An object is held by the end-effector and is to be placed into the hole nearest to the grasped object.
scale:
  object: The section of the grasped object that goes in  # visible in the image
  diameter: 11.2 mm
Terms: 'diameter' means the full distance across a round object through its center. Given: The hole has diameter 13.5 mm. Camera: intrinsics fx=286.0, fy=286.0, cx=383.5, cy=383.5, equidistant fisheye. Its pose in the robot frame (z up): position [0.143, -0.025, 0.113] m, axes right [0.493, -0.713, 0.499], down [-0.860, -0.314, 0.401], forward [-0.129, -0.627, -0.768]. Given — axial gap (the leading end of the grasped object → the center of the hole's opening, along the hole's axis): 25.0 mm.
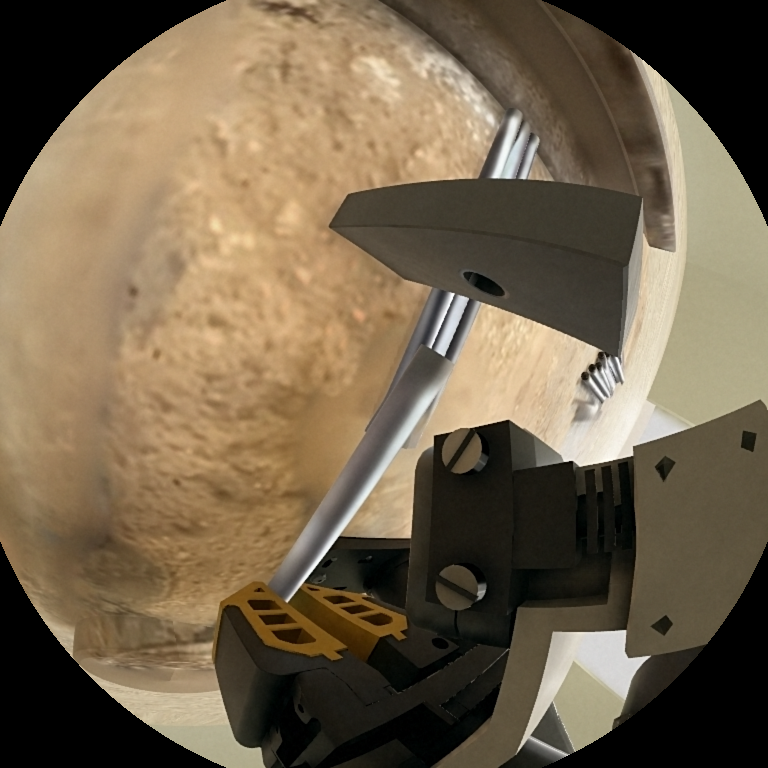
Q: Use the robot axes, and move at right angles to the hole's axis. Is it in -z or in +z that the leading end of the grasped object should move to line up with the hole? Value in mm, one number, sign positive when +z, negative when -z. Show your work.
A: Move right ≈ 2.5 mm, along [0.03, -0.69, 0.73]
Move away from the camera ≈ 0.7 mm, along [0.04, -0.73, -0.69]
z: 2.5 × 0.73 + 0.7 × -0.69 = 1.3 mm
=> 1.3
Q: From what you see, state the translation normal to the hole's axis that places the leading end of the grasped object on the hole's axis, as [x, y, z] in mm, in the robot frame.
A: [0.1, -2.2, 1.3]
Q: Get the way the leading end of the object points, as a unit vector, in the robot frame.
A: [1.00, -0.03, 0.01]
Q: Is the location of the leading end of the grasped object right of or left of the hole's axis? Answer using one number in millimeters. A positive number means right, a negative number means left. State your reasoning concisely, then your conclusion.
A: Leading end at (438, 354), hole at (483, 284)
Gap along the axis ≈ 25.0 mm
Pushed straight in, it lands at (476, 279)
Its miss has a component of 8.5 px left
Scale that way ≈ 3.43 px/mm
Offset = 8.5 / 3.43 = 2.5 mm
=> -2.5
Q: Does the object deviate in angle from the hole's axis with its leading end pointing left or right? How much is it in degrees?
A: Right, 4°
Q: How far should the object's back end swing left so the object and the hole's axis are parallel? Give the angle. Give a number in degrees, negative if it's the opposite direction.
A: -4
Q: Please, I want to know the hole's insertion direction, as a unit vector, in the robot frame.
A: [1.00, 0.05, 0.00]
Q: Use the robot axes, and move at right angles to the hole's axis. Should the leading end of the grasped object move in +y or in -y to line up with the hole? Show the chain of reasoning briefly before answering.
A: Move right ≈ 2.5 mm, along [0.03, -0.69, 0.73]
Move away from the camera ≈ 0.7 mm, along [0.04, -0.73, -0.69]
y: 2.5 × -0.69 + 0.7 × -0.73 = -2.2 mm
=> -y
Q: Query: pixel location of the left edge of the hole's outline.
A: (462, 273)
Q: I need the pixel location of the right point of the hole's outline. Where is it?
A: (504, 295)
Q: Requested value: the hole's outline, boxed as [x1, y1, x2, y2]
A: [462, 271, 504, 296]
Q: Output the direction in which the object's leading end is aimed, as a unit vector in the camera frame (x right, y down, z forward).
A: [0.52, -0.84, -0.12]
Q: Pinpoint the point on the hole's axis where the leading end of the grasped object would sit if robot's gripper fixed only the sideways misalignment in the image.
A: (445, 358)
